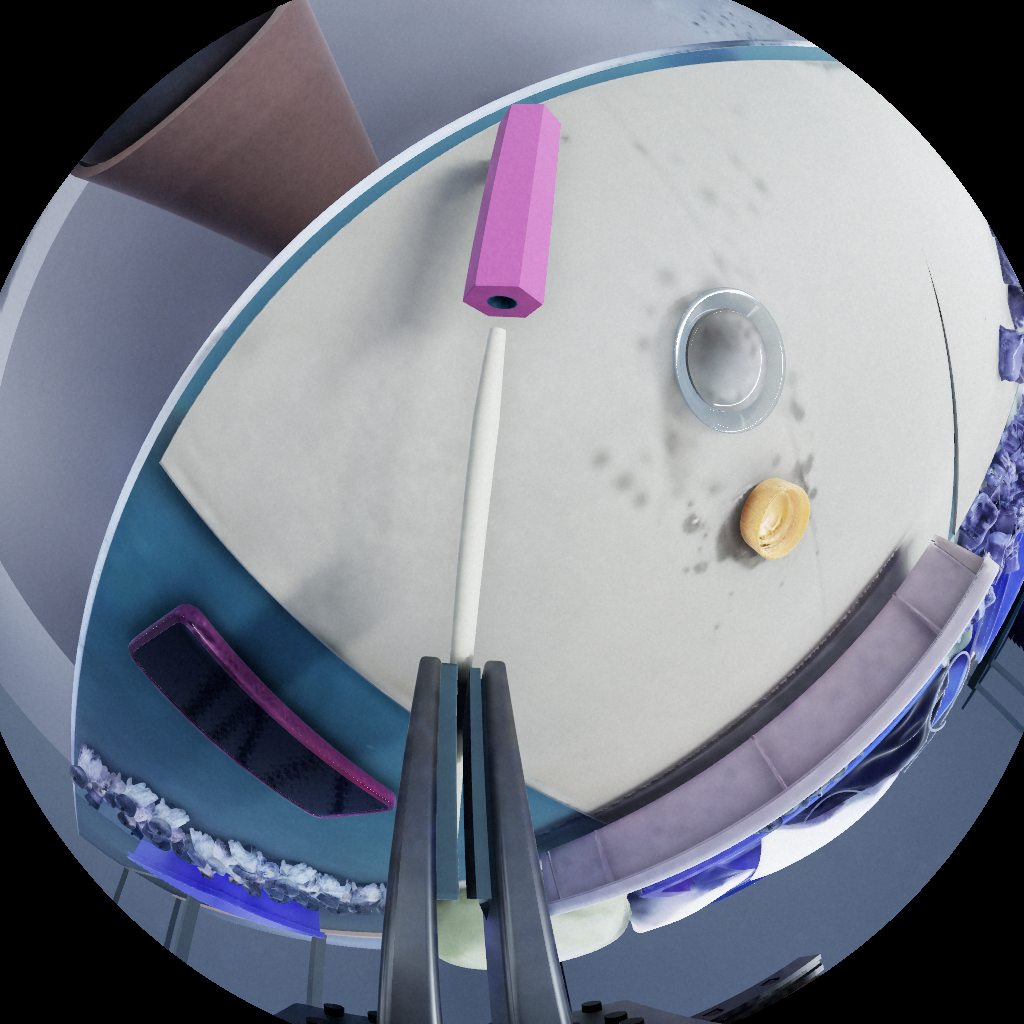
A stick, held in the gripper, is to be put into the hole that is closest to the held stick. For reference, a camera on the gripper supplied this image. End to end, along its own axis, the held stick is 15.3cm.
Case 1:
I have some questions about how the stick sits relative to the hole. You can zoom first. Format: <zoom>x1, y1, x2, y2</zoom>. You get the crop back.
<zoom>380, 250, 560, 430</zoom>
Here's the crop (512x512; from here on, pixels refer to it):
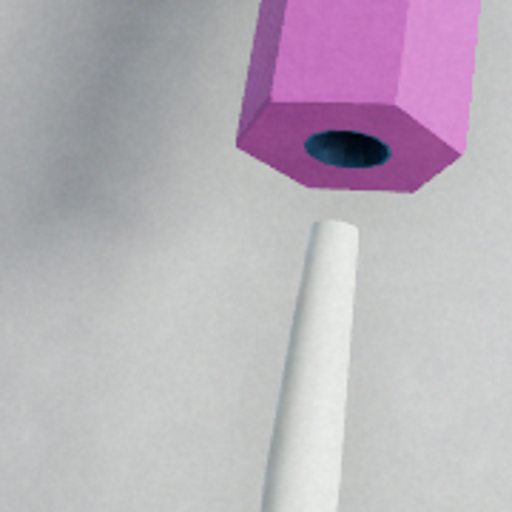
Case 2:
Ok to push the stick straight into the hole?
Yes. It's lined up and straight, so guide it straight in.
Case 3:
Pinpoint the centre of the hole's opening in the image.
[347, 149]
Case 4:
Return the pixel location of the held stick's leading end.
[335, 223]
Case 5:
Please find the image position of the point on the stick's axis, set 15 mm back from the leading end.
[307, 435]
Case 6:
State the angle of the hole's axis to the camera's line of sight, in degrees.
63°
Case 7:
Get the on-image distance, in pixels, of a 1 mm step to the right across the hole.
14.7
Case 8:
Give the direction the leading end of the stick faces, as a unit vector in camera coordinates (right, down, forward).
[0.12, -0.99, -0.10]
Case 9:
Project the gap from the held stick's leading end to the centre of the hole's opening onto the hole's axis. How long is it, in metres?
0.0056 m
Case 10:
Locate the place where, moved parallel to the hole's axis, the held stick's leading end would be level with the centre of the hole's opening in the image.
[345, 151]
